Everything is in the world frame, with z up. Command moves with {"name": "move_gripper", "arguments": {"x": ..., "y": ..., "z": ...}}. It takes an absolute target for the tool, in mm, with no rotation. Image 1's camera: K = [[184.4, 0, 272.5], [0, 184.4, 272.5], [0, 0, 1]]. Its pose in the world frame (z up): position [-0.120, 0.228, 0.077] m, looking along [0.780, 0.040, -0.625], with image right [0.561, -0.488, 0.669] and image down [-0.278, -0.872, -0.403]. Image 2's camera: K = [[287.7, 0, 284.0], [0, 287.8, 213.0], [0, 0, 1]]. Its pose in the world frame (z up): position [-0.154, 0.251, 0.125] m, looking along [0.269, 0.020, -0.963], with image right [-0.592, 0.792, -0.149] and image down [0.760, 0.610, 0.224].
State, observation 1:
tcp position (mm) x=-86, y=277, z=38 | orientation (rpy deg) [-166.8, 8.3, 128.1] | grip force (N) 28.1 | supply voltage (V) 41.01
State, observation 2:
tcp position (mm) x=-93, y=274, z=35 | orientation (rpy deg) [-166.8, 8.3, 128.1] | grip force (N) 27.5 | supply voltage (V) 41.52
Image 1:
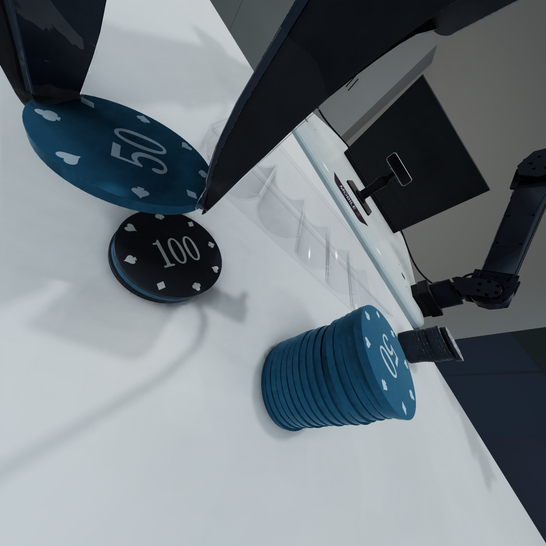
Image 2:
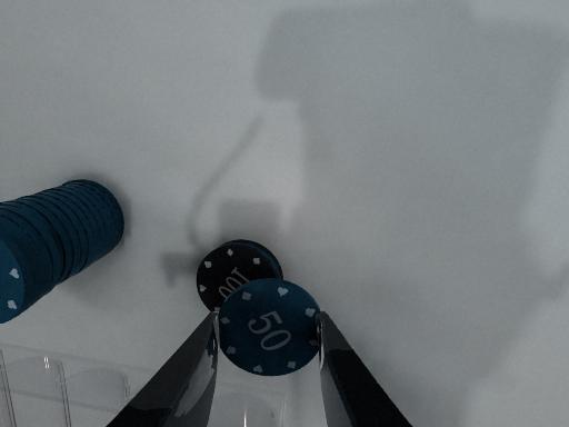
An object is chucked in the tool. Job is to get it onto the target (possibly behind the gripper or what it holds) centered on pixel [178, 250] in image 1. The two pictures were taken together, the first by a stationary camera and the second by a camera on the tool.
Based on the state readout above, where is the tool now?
x=-93, y=274, z=35
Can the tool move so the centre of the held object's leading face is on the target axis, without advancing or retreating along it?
{"name": "move_gripper", "arguments": {"x": -82, "y": 256, "z": 35}}
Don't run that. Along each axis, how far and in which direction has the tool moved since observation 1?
x=-7, y=-3, z=-3
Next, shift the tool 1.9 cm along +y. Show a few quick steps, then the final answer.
Now at x=-93, y=274, z=35
Move by x=0, y=19, z=0
x: -93 + 0 = -93
y: 274 + 19 = 293
z: 35 + 0 = 35
=> {"name": "move_gripper", "arguments": {"x": -93, "y": 293, "z": 35}}
